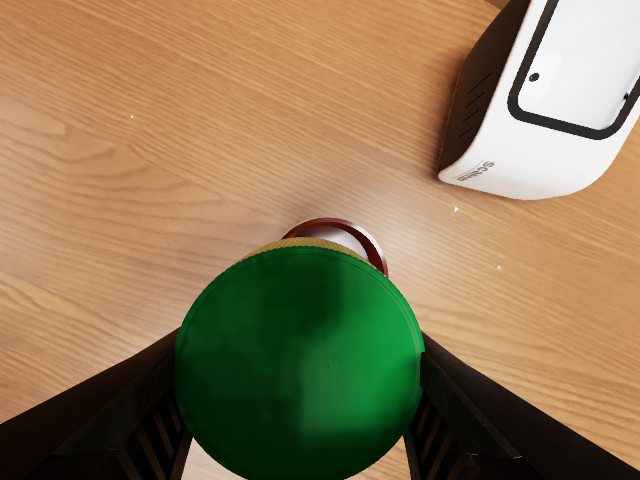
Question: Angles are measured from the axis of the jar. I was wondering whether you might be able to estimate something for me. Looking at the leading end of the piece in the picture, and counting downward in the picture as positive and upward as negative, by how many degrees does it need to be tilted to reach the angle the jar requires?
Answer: +5°
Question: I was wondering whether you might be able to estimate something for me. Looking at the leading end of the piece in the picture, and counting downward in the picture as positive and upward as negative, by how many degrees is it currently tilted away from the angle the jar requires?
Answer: -5°
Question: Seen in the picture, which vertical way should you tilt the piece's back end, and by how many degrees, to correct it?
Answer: Up, 5°
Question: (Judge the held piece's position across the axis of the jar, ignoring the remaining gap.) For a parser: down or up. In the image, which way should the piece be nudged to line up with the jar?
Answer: up
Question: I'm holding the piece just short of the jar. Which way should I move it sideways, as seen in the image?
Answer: Right.
